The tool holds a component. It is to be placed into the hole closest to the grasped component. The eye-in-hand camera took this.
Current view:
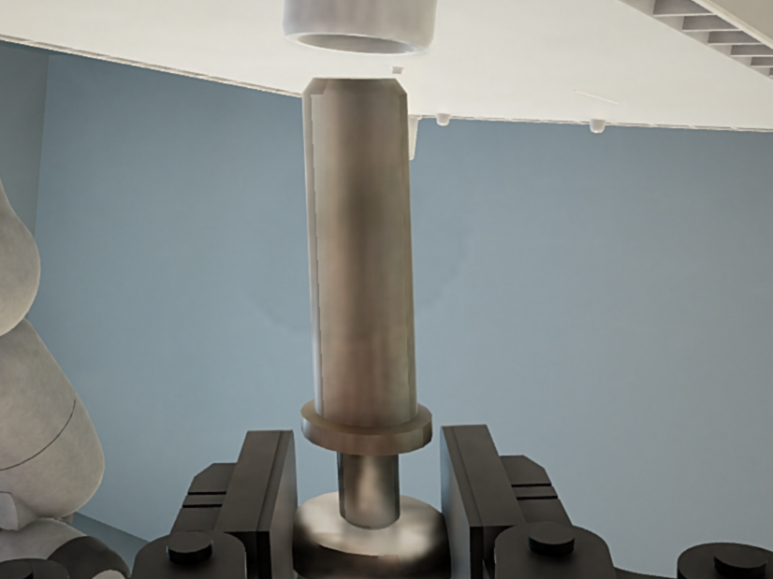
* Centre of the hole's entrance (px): (356, 44)
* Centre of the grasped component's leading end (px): (353, 74)
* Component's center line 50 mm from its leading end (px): (354, 428)
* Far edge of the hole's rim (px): (355, 51)
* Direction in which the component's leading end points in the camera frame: [-0.01, -0.97, -0.24]
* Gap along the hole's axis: 4 mm
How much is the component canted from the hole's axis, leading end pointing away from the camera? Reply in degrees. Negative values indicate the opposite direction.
-12
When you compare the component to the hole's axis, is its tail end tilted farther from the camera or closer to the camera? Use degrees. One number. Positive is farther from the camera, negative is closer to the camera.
12
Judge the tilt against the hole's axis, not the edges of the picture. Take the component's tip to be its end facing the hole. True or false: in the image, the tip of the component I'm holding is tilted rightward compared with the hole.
False
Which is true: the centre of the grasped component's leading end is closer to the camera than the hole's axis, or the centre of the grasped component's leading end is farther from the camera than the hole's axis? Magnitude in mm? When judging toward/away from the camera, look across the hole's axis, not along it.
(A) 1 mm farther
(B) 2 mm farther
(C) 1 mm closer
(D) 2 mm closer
D
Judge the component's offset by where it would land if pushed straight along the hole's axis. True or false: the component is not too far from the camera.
True
